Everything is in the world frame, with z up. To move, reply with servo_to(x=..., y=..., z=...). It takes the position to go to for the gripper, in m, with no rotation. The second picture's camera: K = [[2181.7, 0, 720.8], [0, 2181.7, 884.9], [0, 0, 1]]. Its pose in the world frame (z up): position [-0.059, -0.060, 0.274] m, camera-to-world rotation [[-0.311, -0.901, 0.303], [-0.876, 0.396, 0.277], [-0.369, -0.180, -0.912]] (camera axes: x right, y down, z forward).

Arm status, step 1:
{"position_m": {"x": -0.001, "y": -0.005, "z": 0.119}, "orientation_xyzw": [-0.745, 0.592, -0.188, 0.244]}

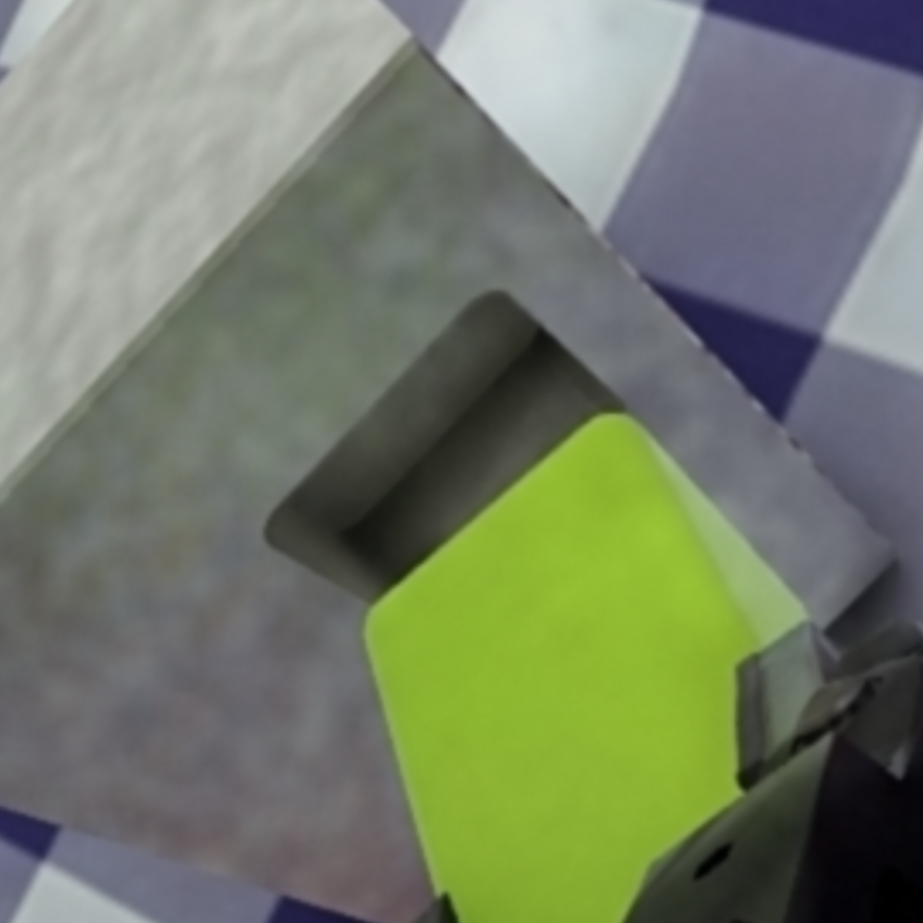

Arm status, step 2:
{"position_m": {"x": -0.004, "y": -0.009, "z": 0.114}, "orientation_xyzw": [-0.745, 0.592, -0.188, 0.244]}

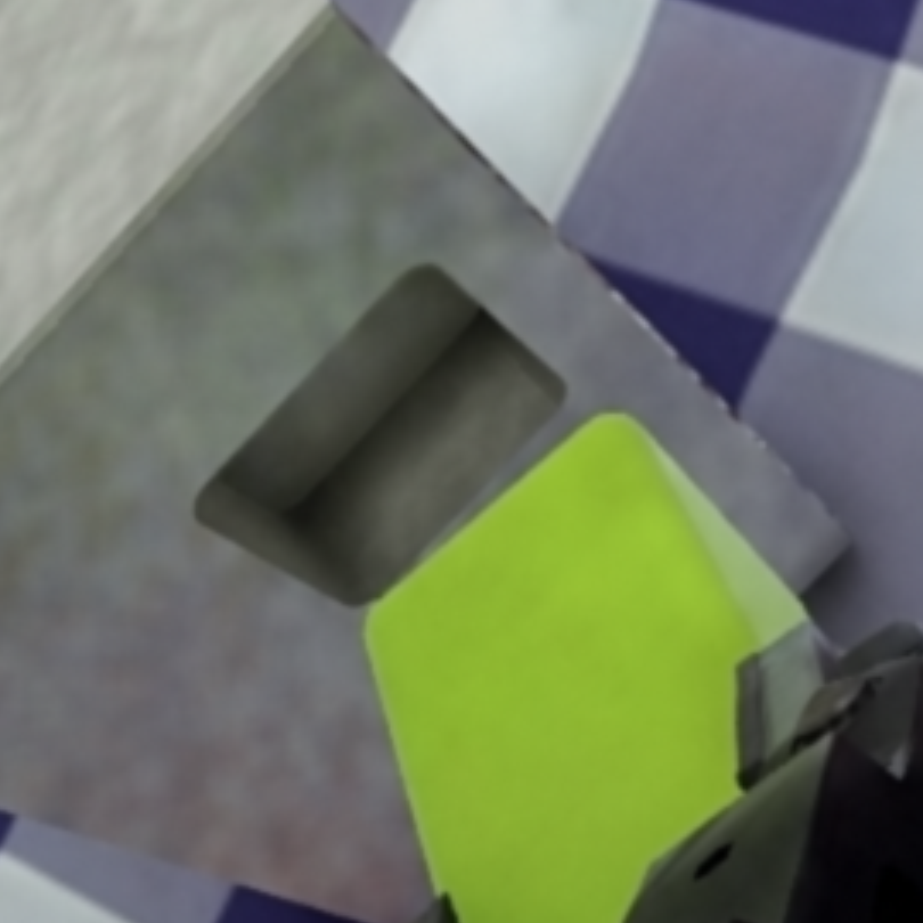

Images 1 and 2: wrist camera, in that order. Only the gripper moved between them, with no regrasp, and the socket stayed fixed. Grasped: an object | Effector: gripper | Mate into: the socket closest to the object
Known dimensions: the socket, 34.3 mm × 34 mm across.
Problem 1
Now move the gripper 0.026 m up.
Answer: servo_to(x=-0.004, y=-0.009, z=0.140)

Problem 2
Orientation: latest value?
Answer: [-0.745, 0.592, -0.188, 0.244]
